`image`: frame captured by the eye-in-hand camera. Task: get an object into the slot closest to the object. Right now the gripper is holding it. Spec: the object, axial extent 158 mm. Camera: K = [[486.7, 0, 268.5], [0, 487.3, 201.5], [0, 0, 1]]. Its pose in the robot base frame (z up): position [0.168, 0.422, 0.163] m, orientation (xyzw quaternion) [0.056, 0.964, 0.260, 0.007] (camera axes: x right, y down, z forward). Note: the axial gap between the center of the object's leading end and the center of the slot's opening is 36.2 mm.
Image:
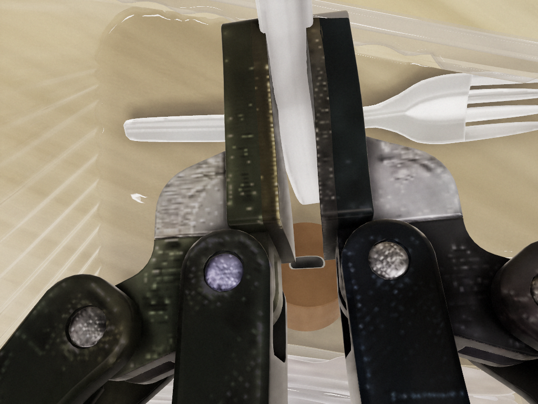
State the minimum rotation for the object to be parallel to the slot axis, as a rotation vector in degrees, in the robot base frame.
[10, -5, -8]
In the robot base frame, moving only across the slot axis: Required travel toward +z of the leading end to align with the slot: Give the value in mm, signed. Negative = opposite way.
+0.4
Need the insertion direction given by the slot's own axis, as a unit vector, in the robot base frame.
[0.08, 0.91, -0.41]
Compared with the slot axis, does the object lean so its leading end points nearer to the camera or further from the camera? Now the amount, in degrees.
11° further
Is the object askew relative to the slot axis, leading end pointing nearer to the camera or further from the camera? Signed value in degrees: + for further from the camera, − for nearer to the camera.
+11
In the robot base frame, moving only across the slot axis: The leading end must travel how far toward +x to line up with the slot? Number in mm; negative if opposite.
+0.5
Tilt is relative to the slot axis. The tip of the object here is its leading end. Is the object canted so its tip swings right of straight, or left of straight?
Right
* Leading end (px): (313, 201)
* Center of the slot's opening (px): (306, 262)
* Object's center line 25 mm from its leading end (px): (304, 159)
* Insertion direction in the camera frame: [0.02, 0.58, 0.81]
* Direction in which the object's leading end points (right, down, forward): [0.17, 0.42, 0.89]
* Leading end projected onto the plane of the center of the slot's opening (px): (308, 261)
